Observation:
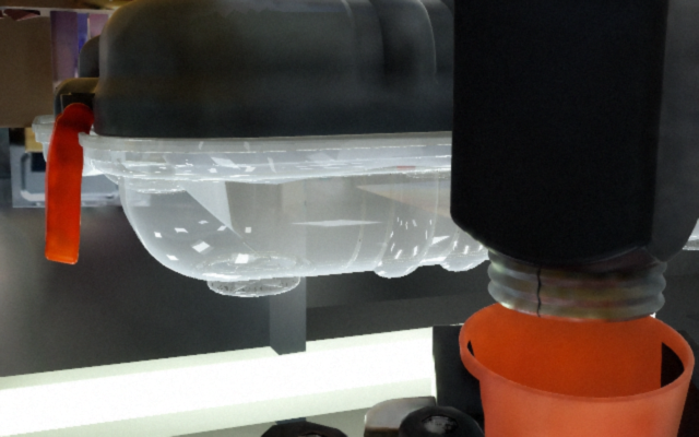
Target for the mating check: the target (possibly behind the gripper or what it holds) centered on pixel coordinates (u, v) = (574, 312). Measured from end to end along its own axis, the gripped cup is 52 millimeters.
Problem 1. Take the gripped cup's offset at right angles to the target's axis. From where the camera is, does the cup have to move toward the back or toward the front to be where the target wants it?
back
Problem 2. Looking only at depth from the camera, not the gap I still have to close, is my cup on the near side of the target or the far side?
It's on the near side.
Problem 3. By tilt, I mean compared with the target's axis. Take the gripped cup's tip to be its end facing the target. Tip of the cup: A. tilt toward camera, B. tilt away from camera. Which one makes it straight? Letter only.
B
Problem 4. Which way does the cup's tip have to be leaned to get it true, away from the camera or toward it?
Away
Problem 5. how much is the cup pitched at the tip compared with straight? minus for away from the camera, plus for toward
+8°
